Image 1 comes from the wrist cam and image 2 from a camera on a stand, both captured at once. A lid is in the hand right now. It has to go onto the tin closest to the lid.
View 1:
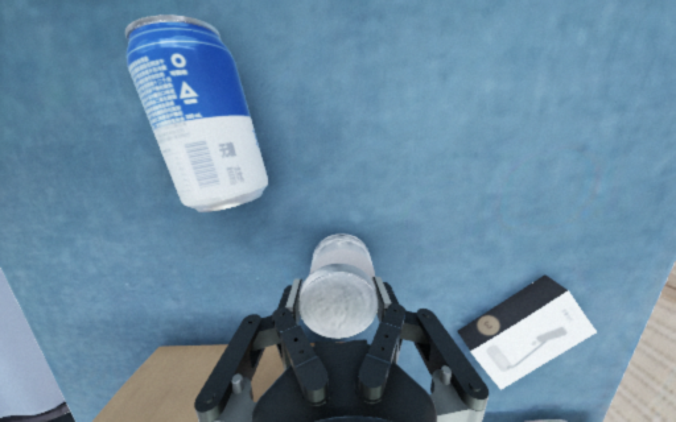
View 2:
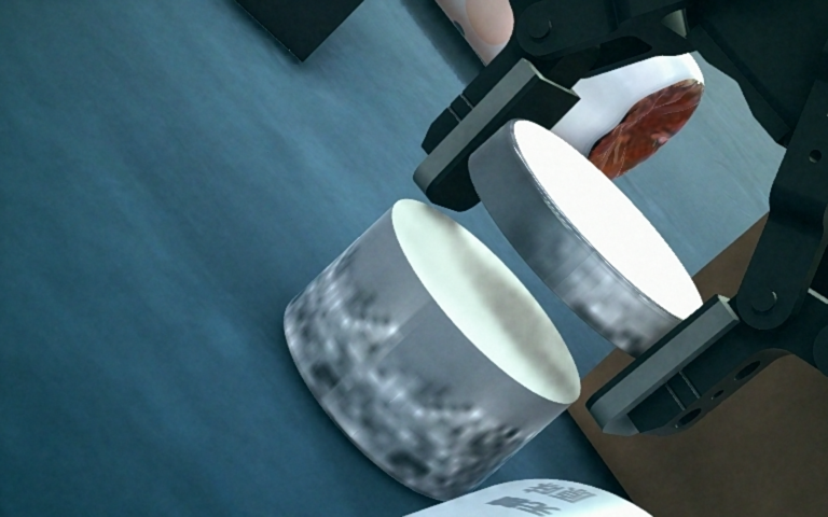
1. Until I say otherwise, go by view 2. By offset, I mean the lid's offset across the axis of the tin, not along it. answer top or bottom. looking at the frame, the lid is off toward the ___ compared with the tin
bottom
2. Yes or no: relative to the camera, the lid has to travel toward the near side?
Yes
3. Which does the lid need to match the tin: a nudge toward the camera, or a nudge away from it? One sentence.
It needs a nudge toward the camera.
